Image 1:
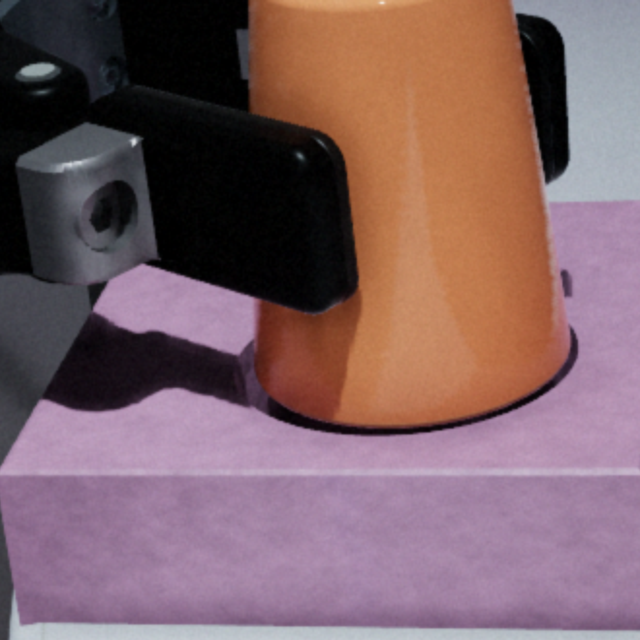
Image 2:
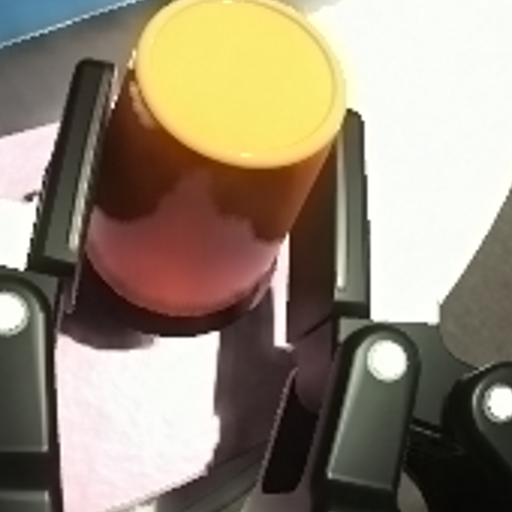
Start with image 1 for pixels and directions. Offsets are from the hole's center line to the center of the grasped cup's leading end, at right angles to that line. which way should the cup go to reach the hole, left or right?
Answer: left
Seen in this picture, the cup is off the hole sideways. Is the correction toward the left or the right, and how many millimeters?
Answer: Toward the left, 0.9 mm
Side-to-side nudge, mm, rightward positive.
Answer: -0.9 mm
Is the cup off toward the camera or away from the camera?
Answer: toward the camera
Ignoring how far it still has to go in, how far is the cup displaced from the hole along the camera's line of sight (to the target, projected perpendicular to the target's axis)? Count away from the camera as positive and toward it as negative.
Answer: -2.2 mm
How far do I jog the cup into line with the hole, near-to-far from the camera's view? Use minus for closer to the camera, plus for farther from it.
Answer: +2.2 mm
